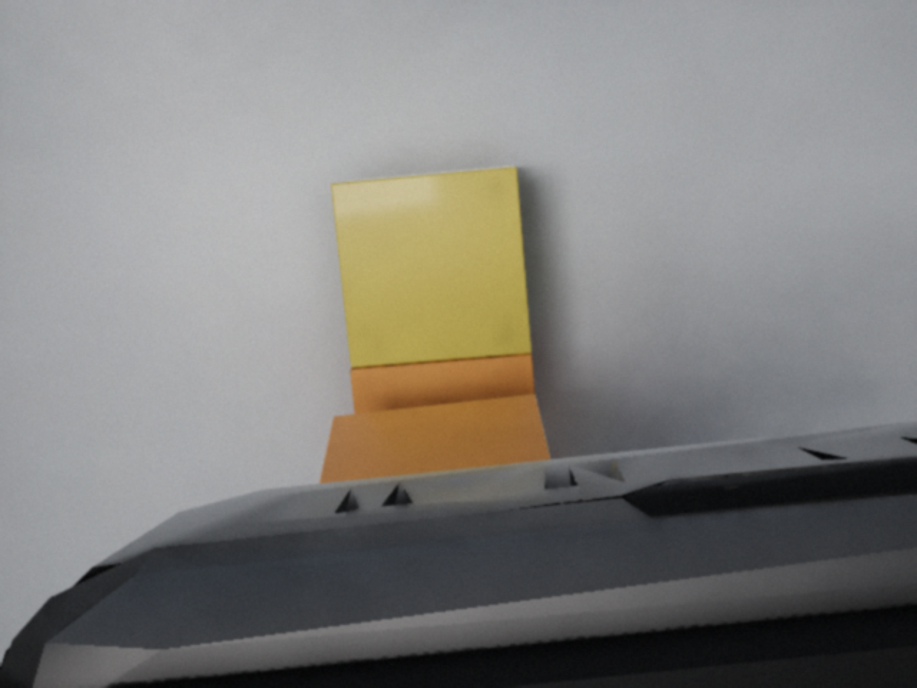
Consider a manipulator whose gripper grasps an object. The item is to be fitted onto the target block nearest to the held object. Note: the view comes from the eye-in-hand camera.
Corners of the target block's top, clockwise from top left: (348, 368), (532, 353), (547, 531), (367, 544)
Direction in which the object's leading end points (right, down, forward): [-0.02, -0.33, 0.94]
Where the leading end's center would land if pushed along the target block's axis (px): (450, 464)
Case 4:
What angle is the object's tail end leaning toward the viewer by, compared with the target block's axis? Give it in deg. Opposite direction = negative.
-9
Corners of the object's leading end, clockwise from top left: (332, 415), (535, 393), (551, 570), (361, 590)
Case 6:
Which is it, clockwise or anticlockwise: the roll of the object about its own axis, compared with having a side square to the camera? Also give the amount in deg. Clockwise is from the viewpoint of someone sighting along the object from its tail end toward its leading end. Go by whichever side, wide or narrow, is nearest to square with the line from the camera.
Anticlockwise, 5°
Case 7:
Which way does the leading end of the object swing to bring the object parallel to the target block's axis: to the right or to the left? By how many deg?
Right, 5°
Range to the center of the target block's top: 24.1 cm
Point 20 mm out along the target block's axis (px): (443, 477)
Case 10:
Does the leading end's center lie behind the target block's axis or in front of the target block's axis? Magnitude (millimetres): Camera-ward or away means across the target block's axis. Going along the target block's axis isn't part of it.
Behind, 3.0 mm
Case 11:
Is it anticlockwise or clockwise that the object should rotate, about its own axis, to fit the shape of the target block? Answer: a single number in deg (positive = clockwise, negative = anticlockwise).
1
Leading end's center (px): (445, 495)
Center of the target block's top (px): (448, 450)
